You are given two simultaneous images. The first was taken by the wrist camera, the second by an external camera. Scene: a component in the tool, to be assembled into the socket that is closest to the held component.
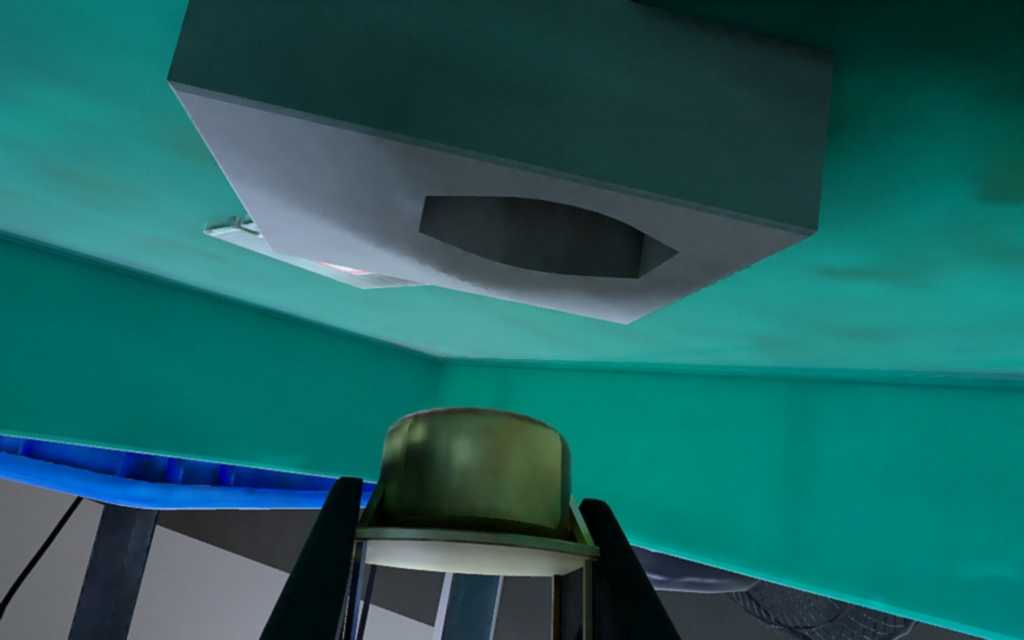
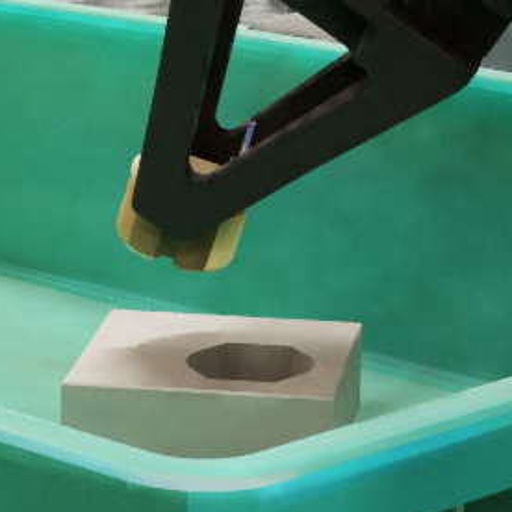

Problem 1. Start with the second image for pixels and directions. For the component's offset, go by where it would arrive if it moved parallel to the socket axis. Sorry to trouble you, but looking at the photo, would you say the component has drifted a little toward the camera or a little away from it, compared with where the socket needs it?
away
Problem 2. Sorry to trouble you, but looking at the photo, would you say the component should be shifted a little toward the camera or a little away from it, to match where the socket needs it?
toward
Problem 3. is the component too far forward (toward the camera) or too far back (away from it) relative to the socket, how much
too far back, 4 mm
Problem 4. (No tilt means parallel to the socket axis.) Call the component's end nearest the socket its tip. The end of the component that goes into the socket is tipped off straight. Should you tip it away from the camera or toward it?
toward
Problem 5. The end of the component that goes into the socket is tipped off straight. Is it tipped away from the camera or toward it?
away
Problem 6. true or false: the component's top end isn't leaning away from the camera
true
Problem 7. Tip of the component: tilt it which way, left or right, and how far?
15.6° to the right
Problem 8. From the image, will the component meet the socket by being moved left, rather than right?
No
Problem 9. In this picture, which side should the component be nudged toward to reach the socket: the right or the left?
It should be nudged toward the right.
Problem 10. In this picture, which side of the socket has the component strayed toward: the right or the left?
It has strayed toward the left.
